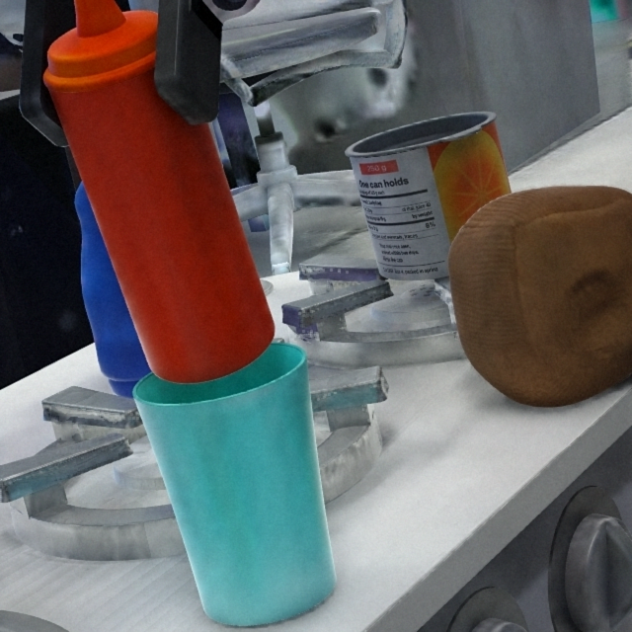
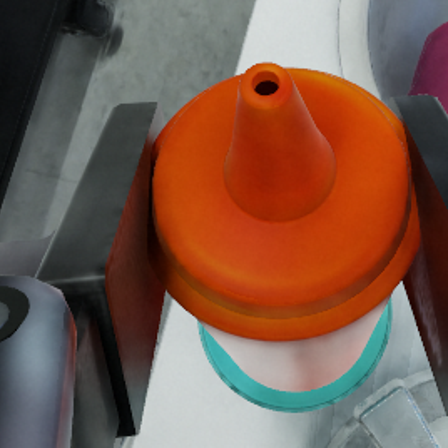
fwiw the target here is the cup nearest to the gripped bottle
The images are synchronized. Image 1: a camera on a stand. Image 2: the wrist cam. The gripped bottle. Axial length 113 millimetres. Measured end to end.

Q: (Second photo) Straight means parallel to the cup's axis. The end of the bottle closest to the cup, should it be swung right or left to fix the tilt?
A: It should be swung left.

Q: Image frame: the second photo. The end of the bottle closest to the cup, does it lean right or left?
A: It leans right.

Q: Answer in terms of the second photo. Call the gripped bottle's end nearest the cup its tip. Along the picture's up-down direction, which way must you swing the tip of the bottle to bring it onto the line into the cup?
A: Upward
